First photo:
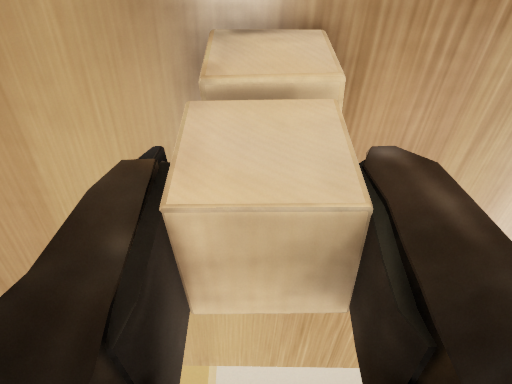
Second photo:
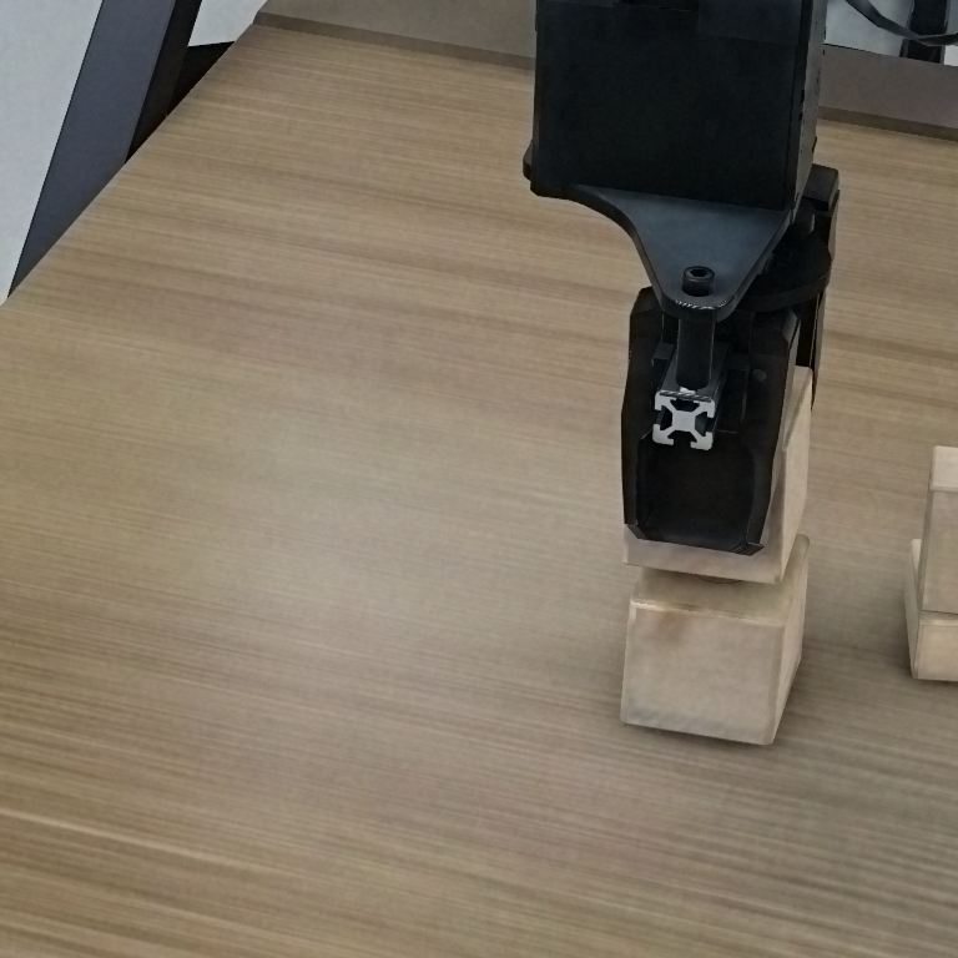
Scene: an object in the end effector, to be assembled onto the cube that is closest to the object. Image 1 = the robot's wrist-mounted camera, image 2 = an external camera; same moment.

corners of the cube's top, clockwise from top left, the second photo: (659, 508), (811, 532), (786, 624), (628, 599)
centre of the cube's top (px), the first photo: (272, 136)
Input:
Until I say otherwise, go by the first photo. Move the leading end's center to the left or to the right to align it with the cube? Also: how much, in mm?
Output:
right, 2.1 mm
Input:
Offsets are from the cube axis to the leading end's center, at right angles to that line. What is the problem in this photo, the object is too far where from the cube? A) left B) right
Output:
A
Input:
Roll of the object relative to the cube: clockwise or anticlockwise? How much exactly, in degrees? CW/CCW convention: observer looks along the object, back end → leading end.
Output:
0 degrees
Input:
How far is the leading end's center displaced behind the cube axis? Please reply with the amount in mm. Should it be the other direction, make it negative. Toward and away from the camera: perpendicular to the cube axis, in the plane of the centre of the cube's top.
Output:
1.8
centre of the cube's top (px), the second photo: (721, 565)
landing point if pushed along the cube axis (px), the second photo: (713, 557)
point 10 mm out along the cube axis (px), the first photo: (274, 163)
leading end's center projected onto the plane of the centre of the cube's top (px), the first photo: (264, 144)
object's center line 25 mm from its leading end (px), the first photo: (266, 245)
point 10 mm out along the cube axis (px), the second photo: (725, 521)
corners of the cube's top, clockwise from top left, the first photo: (196, 78), (349, 73), (334, 183), (212, 187)
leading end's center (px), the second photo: (715, 532)
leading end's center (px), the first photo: (264, 158)
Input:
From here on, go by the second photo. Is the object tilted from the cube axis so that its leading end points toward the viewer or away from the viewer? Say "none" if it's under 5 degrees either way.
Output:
none
